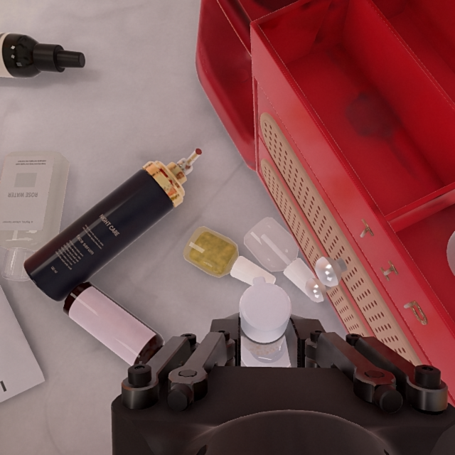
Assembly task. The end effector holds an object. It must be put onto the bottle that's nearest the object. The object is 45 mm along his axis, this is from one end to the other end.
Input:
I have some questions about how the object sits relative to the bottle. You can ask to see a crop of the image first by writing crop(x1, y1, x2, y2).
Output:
crop(210, 270, 310, 370)
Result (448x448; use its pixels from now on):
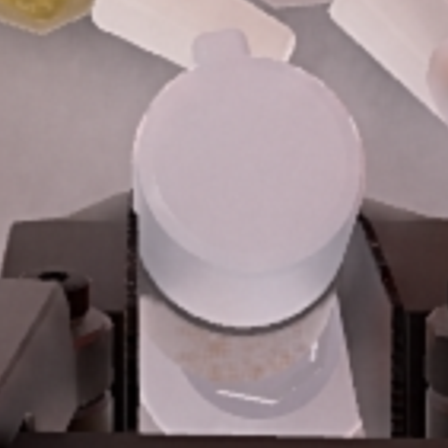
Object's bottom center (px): (231, 280)
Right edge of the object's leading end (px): (333, 281)
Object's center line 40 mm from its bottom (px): (247, 174)
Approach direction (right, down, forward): [0.08, 0.31, 0.95]
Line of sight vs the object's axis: 15.8°
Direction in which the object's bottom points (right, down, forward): [0.03, 0.49, 0.87]
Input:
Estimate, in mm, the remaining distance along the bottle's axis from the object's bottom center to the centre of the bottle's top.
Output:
Unclear from nearly end-on: about 15 to 42 mm. A look from the side would settle it.
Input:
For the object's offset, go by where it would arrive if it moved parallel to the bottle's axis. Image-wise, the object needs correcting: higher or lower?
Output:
Lower
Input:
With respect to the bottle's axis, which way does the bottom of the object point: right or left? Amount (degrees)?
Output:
Left, 2.9°
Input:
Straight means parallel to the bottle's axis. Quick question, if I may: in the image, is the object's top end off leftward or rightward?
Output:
It is off 2.9° rightward.
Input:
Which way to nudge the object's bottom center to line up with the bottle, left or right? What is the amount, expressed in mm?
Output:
Right, 3 mm
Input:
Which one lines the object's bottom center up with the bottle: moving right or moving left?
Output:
Right
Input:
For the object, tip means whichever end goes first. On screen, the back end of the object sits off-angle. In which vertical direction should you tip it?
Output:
Down
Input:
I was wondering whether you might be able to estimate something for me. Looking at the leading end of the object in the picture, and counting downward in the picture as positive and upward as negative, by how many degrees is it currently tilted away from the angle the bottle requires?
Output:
+11.1°
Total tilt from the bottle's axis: 11.5°
